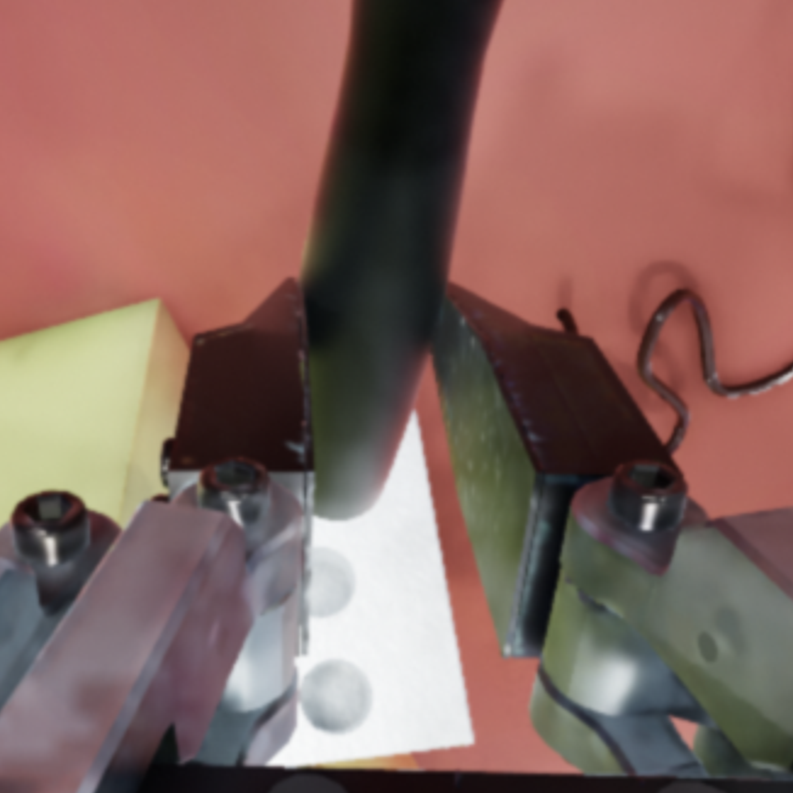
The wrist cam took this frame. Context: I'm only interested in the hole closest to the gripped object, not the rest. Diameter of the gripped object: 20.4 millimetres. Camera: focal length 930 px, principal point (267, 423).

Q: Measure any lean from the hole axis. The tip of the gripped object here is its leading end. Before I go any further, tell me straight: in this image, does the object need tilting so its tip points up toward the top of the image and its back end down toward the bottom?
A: Yes

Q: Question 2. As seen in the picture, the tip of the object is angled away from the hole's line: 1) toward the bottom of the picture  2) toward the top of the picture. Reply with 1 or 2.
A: 1

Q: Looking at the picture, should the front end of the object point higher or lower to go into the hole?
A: higher

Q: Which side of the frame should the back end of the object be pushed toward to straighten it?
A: Left

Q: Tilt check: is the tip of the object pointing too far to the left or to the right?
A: left

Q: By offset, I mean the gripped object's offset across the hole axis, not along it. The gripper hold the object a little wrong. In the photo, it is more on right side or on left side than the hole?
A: Right side

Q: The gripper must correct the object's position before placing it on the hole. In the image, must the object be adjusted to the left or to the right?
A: To the left

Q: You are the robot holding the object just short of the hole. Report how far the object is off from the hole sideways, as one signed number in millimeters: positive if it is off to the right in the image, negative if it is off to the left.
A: +2.0 mm

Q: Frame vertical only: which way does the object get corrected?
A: Toward the bottom
